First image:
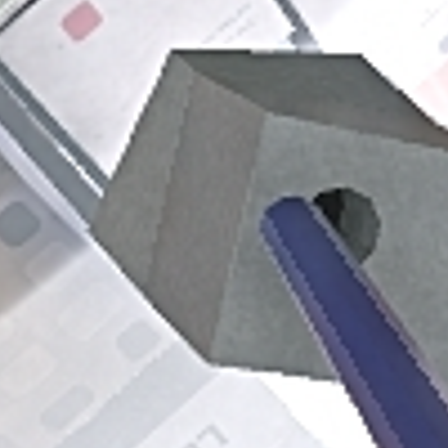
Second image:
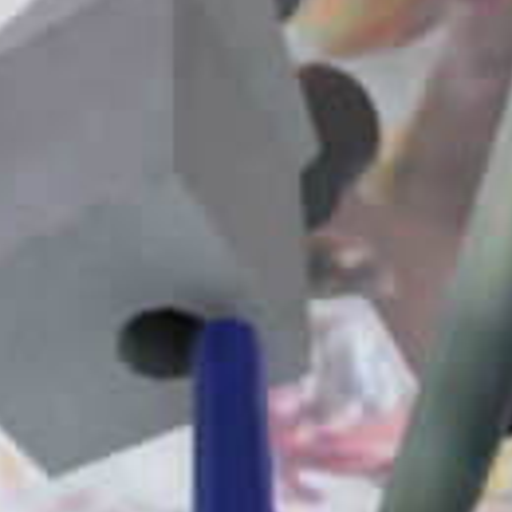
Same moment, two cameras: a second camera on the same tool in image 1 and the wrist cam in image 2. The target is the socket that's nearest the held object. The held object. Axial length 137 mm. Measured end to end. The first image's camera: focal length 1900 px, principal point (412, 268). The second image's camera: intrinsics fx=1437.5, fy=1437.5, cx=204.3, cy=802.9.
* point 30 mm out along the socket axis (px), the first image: (426, 289)
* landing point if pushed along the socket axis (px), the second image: (226, 319)
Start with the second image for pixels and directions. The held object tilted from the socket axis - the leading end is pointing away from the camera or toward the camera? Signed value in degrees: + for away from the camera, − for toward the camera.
9
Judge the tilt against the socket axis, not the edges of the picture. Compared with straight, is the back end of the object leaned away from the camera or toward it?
Toward the camera
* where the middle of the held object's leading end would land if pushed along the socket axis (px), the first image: (280, 218)
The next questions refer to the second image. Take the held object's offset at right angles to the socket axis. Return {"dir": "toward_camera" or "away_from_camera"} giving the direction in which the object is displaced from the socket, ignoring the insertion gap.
{"dir": "toward_camera"}
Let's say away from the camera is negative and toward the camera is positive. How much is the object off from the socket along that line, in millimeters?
+3.7 mm
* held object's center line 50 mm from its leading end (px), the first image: (397, 394)
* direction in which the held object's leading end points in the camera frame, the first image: [-0.26, -0.35, 0.90]
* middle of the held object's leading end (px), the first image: (291, 226)
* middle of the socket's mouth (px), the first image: (338, 230)
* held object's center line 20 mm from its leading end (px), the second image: (231, 467)
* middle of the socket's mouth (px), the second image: (165, 344)
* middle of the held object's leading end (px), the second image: (227, 348)
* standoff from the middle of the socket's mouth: 4.4 mm
